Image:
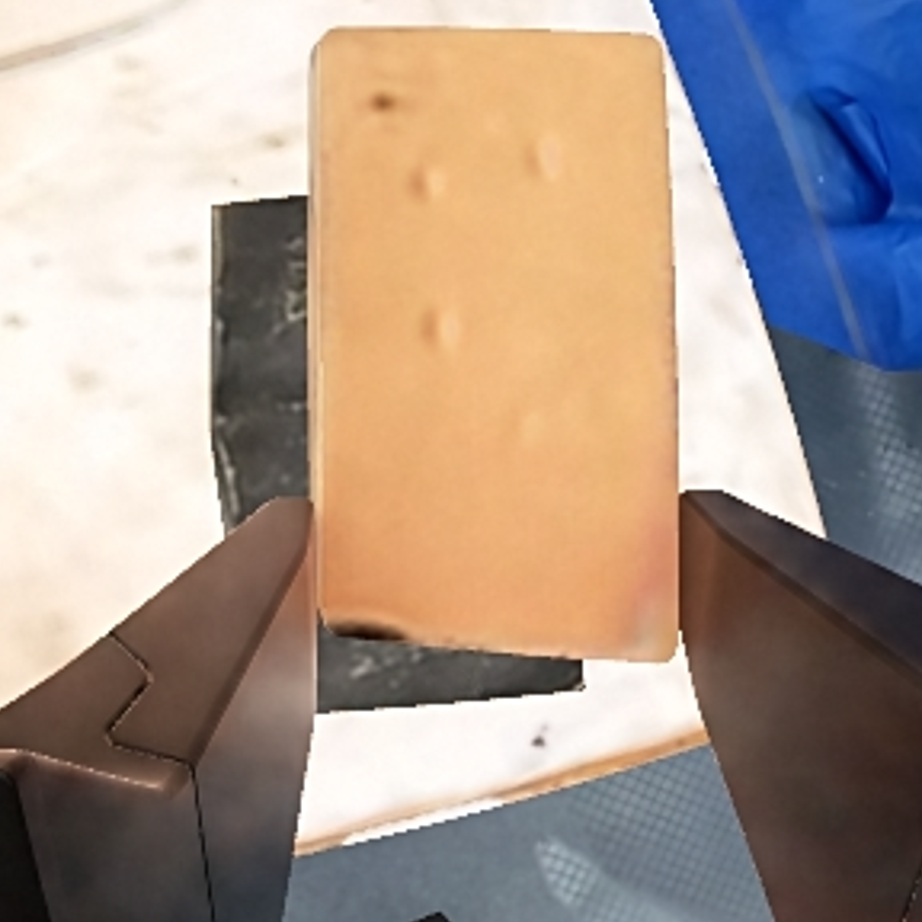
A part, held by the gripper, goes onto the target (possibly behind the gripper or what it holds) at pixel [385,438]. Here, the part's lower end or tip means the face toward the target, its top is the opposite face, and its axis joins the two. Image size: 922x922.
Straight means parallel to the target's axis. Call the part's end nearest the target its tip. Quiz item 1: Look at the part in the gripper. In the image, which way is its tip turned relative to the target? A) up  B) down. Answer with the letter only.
A
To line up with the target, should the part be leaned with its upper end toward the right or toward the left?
Its upper end should be leaned toward the right.
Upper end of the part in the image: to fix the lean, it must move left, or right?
right
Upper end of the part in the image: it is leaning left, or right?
left
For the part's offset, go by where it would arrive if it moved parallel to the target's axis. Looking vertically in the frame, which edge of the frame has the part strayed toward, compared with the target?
The bottom edge
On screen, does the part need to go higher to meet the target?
Yes
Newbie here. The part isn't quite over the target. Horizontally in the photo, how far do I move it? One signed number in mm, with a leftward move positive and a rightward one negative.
-7.4 mm
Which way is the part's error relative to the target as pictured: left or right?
Left
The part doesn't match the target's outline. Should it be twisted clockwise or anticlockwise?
anticlockwise
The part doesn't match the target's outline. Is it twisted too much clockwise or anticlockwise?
clockwise
